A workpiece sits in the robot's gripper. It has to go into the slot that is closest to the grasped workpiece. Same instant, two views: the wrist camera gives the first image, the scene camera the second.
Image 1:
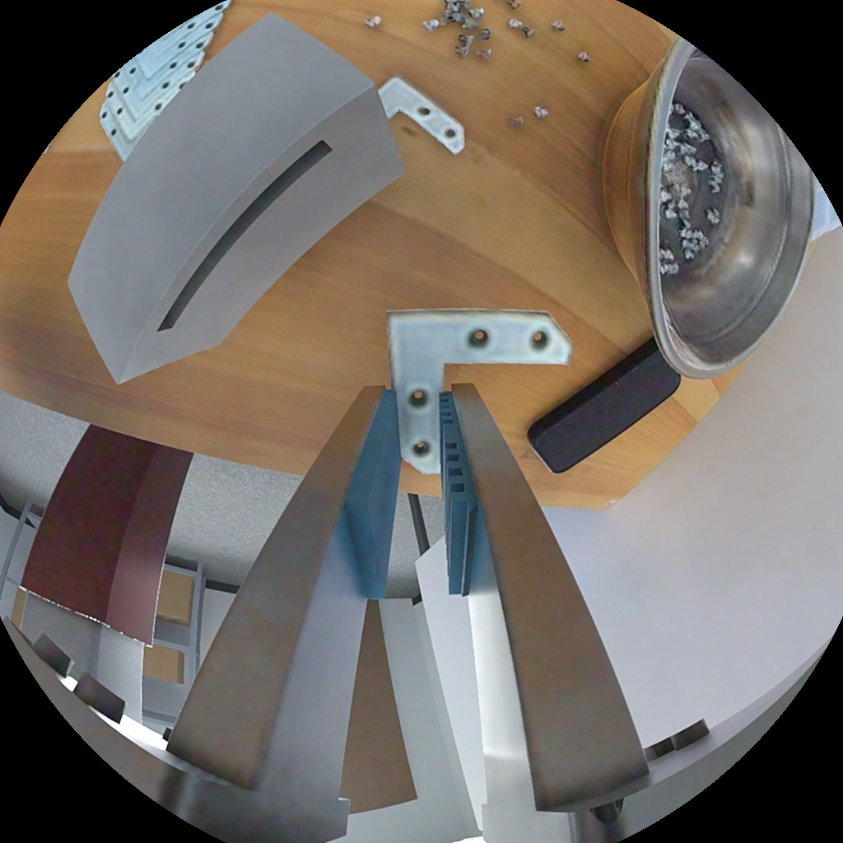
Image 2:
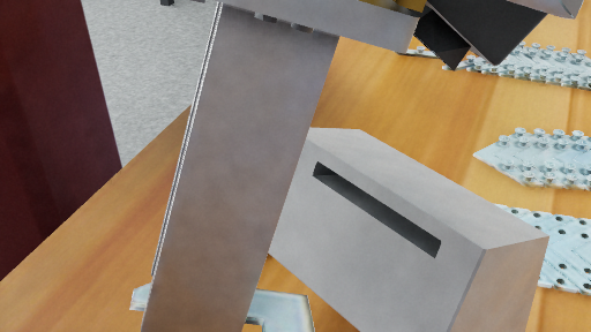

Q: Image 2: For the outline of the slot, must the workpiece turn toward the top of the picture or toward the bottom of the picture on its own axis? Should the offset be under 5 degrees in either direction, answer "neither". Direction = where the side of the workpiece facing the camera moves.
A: neither
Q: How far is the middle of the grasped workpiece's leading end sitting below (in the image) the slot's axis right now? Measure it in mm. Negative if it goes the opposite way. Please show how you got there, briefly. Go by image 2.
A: Leading end at [307, 297], slot at [371, 205]
Gap along the axis ≈ 31.2 mm
Pushed straight in, it lands at [379, 280]
Its miss has a component of 75.6 px toward the bottom of the picture
Scale that way ≈ 3.29 px/mm
Offset = 75.6 / 3.29 = 23.0 mm
Answer: 23.0
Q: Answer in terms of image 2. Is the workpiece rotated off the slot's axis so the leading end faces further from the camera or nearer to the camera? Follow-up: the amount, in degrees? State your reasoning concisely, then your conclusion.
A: Leading end at [307, 297]
20 mm back along its center line: [258, 324]
If it were straight, that would be at [250, 310]
The difference has a component of 4.7 px nearer to the camera
At about 2.57 px/mm, that's 4.7 / 2.57 = 1.8 mm
Its tail end leans asin(1.8 / 20) = 5° that way, so its leading end points further from the camera
Answer: 5 degrees further
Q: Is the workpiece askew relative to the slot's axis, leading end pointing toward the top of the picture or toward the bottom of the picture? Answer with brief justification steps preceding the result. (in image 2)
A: Leading end at [307, 297]
20 mm back along its center line: [258, 324]
If it were straight, that would be at [250, 310]
The difference has a component of 14.4 px toward the bottom of the picture
At about 4.13 px/mm, that's 14.4 / 4.13 = 3.5 mm
Its tail end leans asin(3.5 / 20) = 10° that way, so its leading end points toward the top of the picture
Answer: Up
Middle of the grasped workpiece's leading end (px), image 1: [386, 310]
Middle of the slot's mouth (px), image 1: [227, 241]
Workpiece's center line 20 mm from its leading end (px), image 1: [448, 366]
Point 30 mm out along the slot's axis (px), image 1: [312, 354]
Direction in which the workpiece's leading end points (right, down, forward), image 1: [-0.73, -0.61, -0.30]
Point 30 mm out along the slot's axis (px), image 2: [302, 212]
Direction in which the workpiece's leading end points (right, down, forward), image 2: [0.61, -0.17, 0.77]
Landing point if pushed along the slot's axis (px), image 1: [309, 214]
